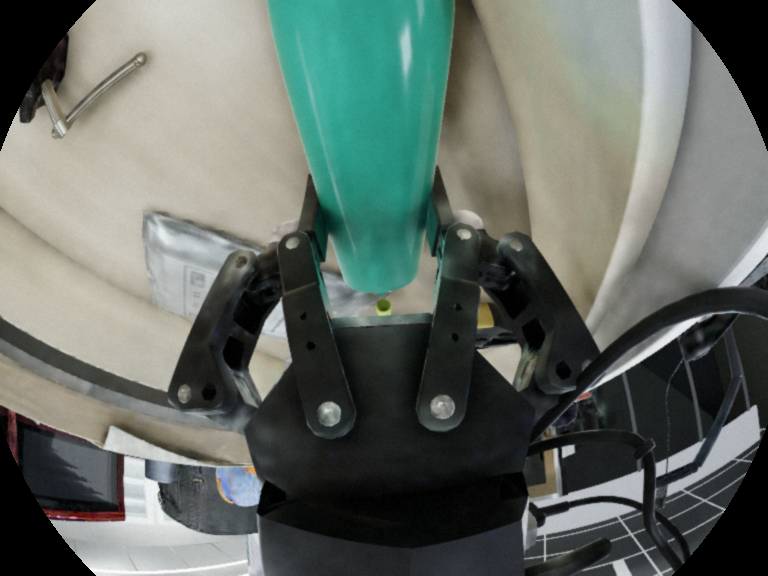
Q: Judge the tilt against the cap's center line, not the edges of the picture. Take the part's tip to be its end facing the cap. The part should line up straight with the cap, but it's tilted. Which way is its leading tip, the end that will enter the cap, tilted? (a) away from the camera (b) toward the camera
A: a
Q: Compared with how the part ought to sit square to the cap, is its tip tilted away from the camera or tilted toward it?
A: Away from the camera
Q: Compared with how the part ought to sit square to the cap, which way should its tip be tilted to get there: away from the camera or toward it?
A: Toward it
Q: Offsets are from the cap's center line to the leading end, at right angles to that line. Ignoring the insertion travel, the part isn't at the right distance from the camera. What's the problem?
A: It's too far from the camera.
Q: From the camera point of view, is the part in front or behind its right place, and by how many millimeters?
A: Behind, 4.1 mm
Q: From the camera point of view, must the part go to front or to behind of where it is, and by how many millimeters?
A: To front, 4.1 mm
